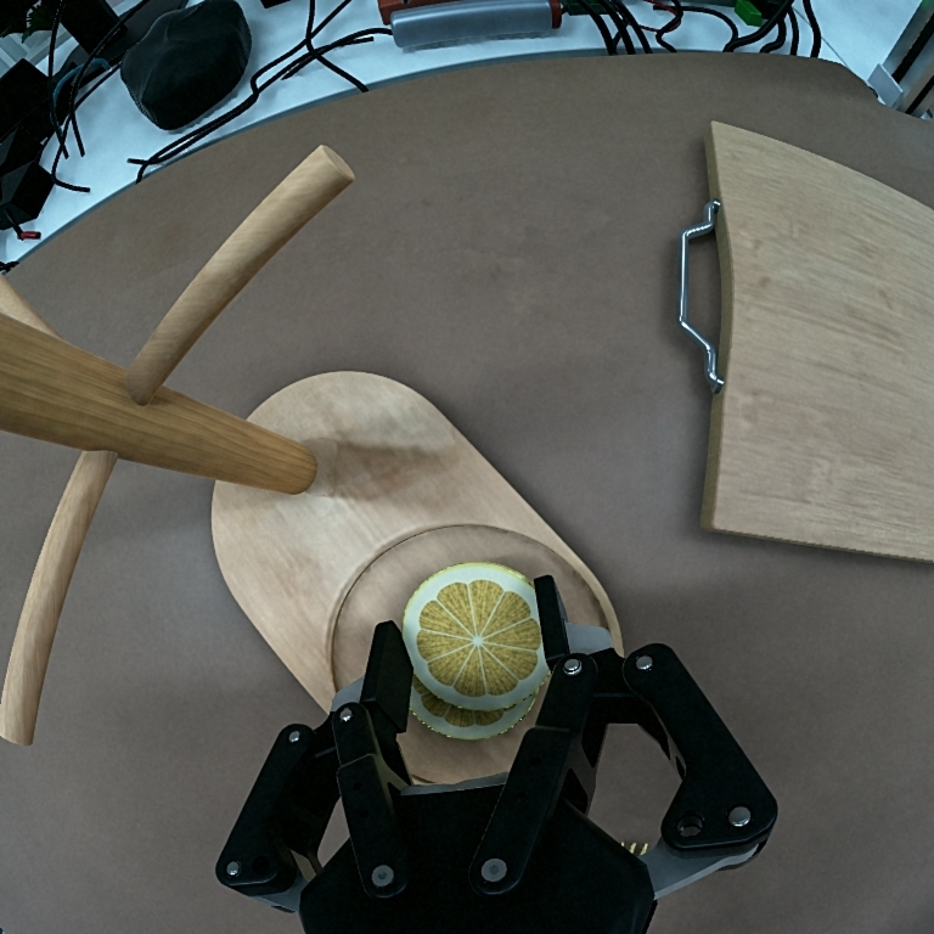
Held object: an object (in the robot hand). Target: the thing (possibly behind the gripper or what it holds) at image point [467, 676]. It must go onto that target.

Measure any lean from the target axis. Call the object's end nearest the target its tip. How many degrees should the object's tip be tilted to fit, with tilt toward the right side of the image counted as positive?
-3°
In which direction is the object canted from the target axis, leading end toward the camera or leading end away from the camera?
Toward
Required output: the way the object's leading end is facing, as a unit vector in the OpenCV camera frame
[0.20, 0.02, 0.98]
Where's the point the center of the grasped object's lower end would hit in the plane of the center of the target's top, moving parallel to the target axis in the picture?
(482, 630)
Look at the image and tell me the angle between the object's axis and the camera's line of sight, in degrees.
21 deg
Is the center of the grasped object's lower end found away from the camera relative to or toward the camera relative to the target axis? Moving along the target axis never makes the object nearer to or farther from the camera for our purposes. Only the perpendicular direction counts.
Toward
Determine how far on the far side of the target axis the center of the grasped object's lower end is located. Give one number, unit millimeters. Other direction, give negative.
-20
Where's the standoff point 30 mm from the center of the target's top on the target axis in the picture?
(458, 701)
